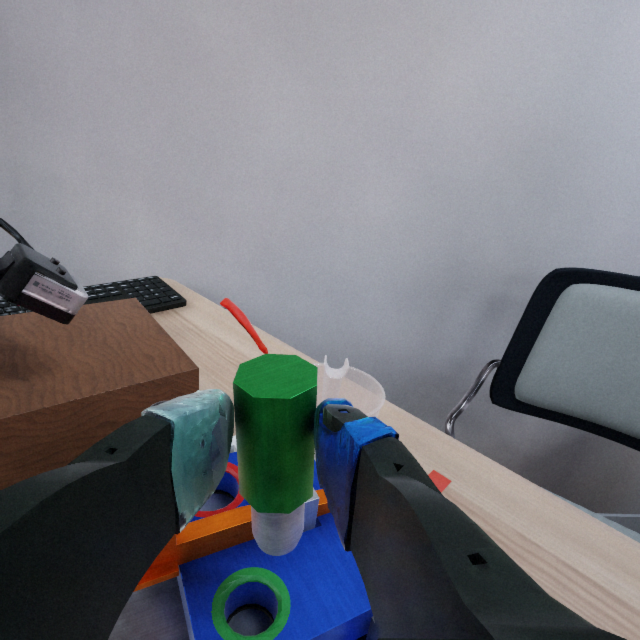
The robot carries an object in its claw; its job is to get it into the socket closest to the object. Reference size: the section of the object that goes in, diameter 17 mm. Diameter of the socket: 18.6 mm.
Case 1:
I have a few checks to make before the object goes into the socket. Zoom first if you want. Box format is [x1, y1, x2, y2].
[100, 280, 460, 640]
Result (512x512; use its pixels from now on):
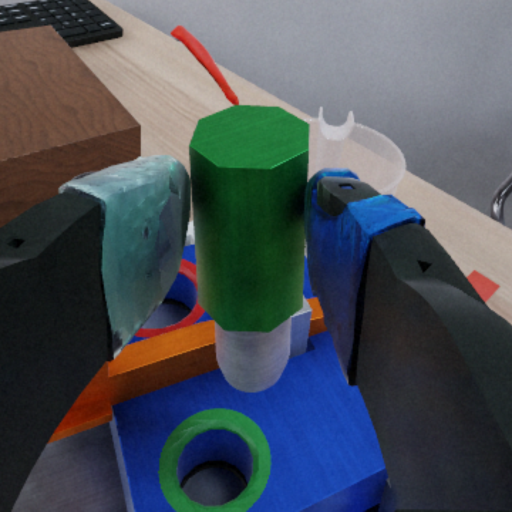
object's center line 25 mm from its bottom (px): [252, 285]
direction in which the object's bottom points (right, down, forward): [-0.04, 0.91, 0.42]
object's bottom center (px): [253, 364]
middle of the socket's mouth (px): [215, 461]
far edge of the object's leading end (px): [255, 337]
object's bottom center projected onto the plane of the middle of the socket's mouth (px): [245, 439]
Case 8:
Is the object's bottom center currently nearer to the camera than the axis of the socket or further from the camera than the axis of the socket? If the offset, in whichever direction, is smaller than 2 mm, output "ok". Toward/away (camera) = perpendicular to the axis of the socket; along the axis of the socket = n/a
further
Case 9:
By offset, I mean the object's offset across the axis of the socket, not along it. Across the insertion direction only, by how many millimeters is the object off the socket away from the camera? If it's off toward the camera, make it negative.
+5.6 mm
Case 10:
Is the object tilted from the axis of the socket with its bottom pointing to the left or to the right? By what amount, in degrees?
4° right
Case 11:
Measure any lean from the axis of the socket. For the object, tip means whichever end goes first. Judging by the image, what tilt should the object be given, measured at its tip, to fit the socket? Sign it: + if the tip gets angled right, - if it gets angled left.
-4°
